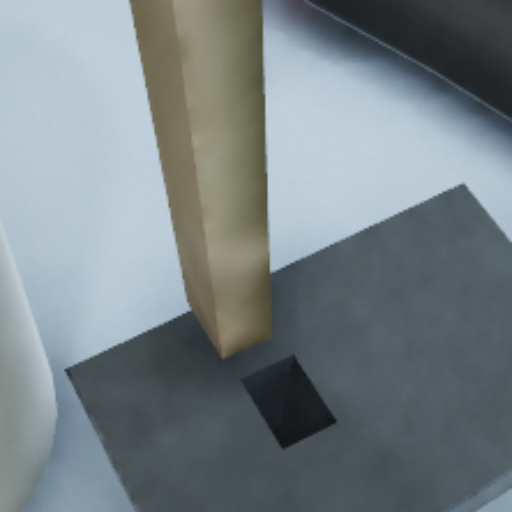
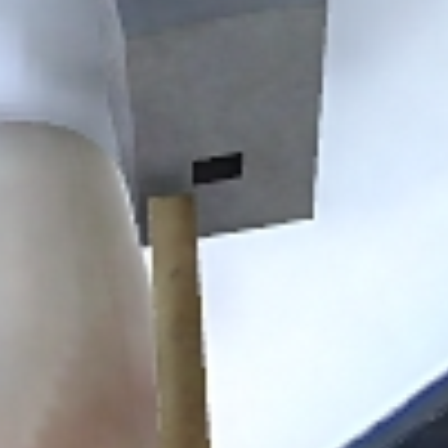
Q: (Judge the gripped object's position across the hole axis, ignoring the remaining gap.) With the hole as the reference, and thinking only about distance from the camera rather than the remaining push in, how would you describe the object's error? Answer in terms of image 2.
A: Further from the camera than the target
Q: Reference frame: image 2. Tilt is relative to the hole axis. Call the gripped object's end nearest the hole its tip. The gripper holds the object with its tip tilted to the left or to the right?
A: The tip is tilted to the right.
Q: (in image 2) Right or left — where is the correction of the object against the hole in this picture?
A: Right
